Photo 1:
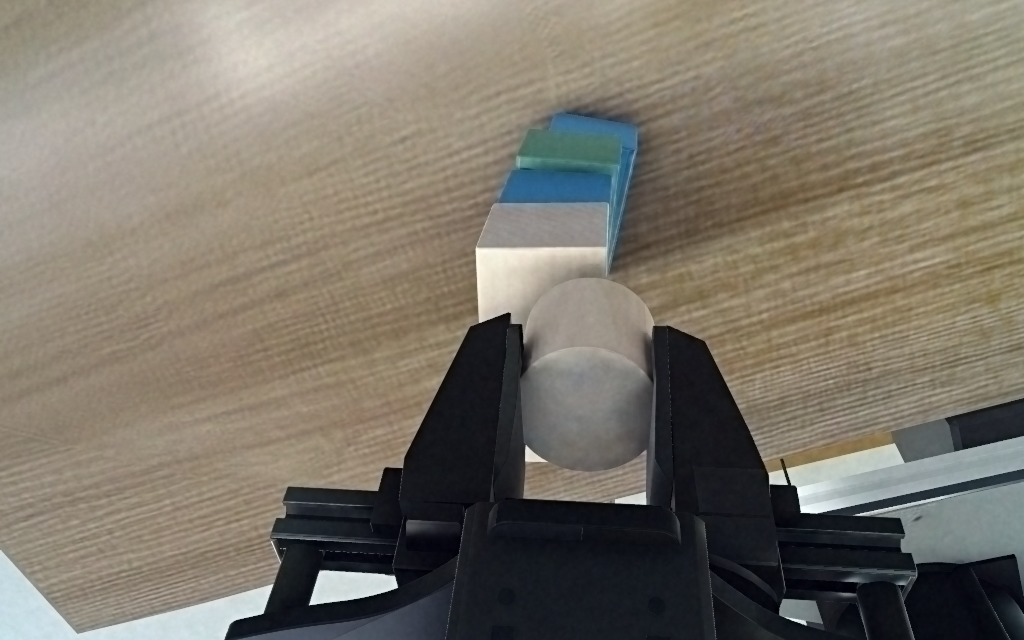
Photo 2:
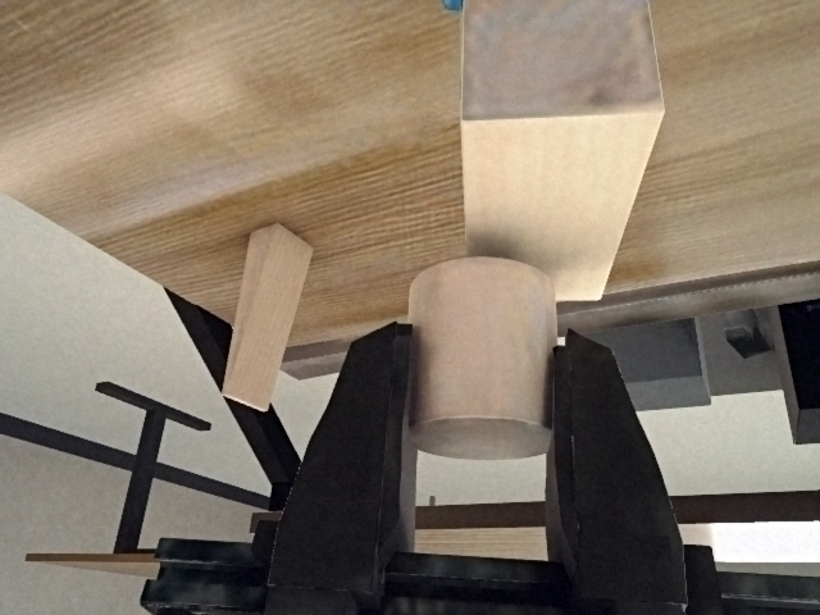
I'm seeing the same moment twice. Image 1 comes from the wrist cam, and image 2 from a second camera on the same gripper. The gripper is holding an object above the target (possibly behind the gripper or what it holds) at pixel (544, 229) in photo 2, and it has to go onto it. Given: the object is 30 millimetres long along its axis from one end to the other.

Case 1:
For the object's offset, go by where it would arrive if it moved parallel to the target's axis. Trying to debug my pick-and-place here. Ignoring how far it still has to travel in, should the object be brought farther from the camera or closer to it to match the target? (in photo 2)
Closer

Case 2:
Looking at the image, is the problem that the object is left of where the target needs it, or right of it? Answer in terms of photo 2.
It's left of it.
